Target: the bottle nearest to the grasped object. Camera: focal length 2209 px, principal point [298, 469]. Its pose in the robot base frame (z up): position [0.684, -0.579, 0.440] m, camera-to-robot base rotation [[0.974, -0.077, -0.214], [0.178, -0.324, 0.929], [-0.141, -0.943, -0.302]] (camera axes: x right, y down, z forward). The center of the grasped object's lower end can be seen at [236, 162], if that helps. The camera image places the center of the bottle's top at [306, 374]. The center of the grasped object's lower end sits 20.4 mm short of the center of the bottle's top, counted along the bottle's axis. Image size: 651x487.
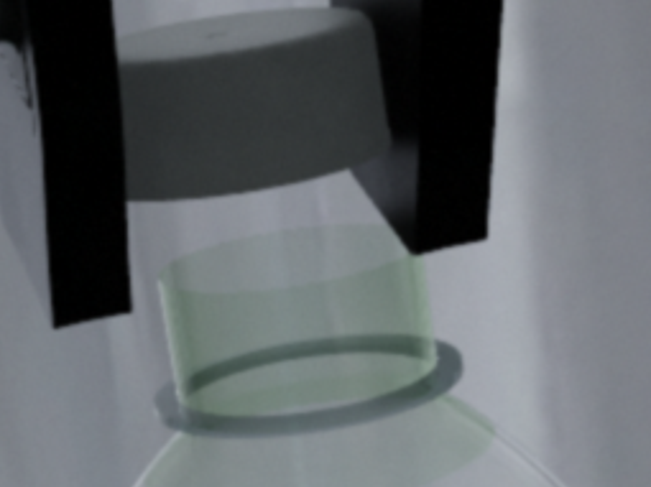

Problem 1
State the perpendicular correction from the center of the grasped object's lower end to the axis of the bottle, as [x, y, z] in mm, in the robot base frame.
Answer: [3.0, 2.1, 0.0]
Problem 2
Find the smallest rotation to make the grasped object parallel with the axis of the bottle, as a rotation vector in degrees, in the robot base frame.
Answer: [-1, 0, 0]
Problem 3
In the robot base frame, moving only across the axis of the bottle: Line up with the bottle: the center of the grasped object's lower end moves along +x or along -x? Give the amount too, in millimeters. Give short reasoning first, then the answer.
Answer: Move right ≈ 3.4 mm, along [0.97, 0.22, 0.00]
Move farther from the camera ≈ 1.4 mm, along [-0.22, 0.97, 0.00]
x: 3.4 × 0.97 + 1.4 × -0.22 = 3.0 mm
Answer: +x, 3.0 mm
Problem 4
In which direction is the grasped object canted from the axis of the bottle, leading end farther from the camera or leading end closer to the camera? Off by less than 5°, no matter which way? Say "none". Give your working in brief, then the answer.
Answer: Leading end at [236, 162]
10 mm back along its center line: [219, 48]
If it were straight, that would be at [219, 47]
The difference has a component of 0.3 px closer to the camera
At about 1.36 px/mm, that's 0.3 / 1.36 = 0.2 mm
Its tail end leans asin(0.2 / 10) = 1° that way, so its leading end points farther from the camera
Answer: none
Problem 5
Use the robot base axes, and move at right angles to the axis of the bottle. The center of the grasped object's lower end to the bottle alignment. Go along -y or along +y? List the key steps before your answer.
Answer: Move right ≈ 3.4 mm, along [0.97, 0.22, 0.00]
Move farther from the camera ≈ 1.4 mm, along [-0.22, 0.97, 0.00]
y: 3.4 × 0.22 + 1.4 × 0.97 = 2.1 mm
Answer: +y
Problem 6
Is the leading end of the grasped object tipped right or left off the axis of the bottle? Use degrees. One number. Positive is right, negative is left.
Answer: 0
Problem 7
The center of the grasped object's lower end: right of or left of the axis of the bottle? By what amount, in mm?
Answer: Left, 3.4 mm
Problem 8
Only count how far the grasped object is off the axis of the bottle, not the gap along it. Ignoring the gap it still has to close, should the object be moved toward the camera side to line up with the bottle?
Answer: No
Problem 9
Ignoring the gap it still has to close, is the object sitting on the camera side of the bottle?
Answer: Yes
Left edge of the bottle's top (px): [151, 397]
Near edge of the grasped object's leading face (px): [239, 193]
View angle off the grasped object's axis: 79°
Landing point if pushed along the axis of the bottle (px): [269, 383]
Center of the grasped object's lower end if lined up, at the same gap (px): [274, 153]
